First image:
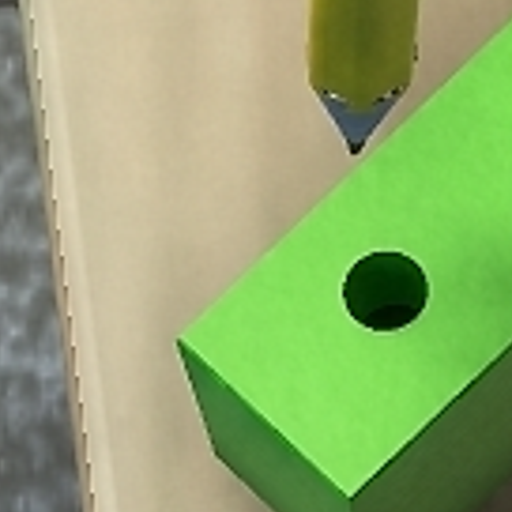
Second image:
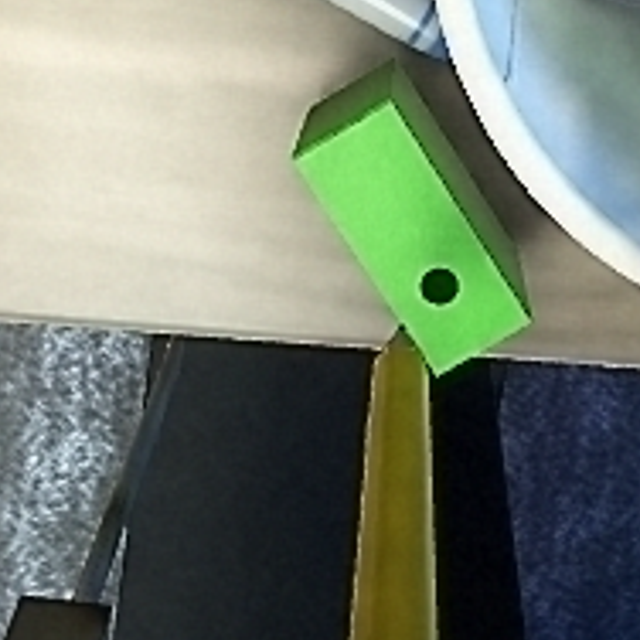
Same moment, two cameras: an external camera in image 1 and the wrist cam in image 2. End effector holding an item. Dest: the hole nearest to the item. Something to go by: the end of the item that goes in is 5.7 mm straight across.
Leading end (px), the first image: (355, 151)
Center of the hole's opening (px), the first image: (385, 290)
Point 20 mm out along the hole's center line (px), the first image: (368, 196)
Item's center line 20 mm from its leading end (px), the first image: (361, 38)
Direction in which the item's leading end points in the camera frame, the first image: [0.14, 0.30, 0.94]
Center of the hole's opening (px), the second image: (439, 286)
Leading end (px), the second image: (402, 325)
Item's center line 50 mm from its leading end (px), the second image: (397, 493)
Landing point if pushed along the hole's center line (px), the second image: (403, 286)
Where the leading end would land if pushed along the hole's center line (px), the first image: (367, 220)

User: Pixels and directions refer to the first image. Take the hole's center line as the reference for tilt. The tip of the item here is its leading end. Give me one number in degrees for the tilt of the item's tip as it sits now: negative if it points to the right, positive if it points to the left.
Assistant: +5°

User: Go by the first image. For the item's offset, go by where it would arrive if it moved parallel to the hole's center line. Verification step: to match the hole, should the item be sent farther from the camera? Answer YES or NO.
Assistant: NO

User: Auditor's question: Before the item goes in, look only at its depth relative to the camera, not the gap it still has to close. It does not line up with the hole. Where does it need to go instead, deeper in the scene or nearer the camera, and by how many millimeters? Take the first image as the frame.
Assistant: Nearer the camera, 5.8 mm
